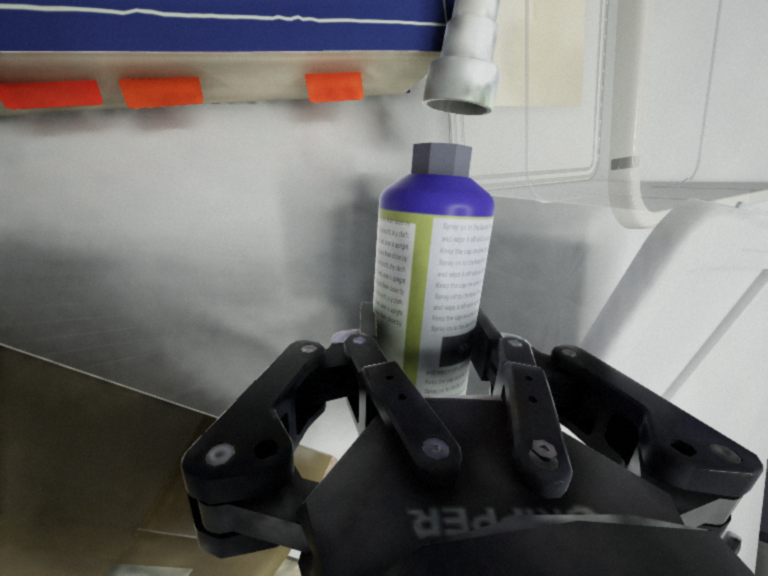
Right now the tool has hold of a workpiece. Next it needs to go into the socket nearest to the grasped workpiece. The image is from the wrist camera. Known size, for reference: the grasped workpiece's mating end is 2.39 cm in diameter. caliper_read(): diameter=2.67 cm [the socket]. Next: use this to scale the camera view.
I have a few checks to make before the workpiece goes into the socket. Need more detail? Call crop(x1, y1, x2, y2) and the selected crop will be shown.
crop(260, 30, 590, 360)
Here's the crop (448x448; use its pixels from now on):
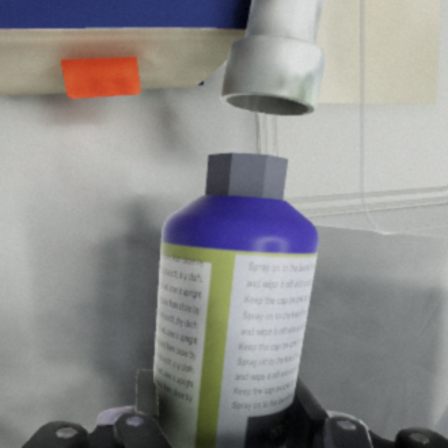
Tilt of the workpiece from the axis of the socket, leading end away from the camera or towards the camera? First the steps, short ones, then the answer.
If it were straight, the workpiece would be seen about 85° from end-on
It's seen about 83° from end-on
Its tail end leans 85 - 83 = 2° towards the camera, so its leading end points away from the camera
Answer: away
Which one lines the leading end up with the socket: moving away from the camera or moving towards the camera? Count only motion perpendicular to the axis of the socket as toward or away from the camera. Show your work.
Leading end at (247,158), socket at (267,105)
Gap along the axis ≈ 17.8 mm
Pushed straight in, it lands at (258,94)
Its miss has a component of 9.9 px towards the camera
Scale that way ≈ 0.7 px/mm
Offset = 9.9 / 0.7 = 14.1 mm
Answer: away
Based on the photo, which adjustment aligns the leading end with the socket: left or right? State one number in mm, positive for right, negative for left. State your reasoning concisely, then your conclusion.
Leading end at (247,158), socket at (267,105)
Gap along the axis ≈ 17.8 mm
Pushed straight in, it lands at (258,94)
Its miss has a component of 10.1 px left
Scale that way ≈ 3.23 px/mm
Offset = 10.1 / 3.23 = 3.1 mm
Answer: 3.1
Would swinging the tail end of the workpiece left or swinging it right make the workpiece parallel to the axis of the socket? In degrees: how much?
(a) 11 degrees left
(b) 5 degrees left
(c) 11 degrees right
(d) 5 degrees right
b
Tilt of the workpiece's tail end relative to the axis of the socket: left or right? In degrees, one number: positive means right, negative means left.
5
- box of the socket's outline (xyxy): [225, 94, 309, 114]
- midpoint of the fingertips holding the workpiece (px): (214,391)
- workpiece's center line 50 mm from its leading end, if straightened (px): (218,312)
